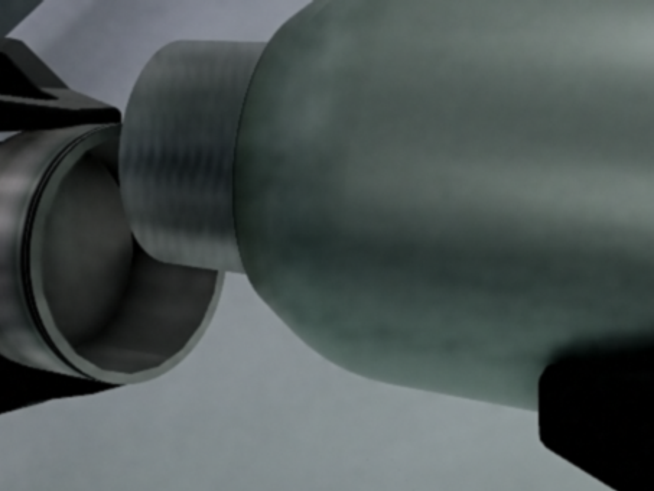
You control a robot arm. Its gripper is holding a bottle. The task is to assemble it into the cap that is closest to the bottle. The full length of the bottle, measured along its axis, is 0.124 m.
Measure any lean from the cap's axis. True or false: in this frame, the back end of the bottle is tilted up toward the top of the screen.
False
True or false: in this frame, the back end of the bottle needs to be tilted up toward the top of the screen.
True
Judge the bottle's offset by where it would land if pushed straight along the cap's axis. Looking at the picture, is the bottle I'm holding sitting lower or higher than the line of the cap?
higher
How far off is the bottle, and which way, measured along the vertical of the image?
19.9 mm toward the top
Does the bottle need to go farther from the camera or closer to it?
Closer to the camera, by 3.2 mm.
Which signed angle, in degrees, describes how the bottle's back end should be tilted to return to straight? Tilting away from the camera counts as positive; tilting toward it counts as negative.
-15.0°
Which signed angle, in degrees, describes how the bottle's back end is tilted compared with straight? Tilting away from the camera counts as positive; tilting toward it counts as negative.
+15.0°
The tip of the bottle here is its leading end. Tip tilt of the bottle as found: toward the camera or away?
As found, the tip is tilted 15.0° toward the camera.
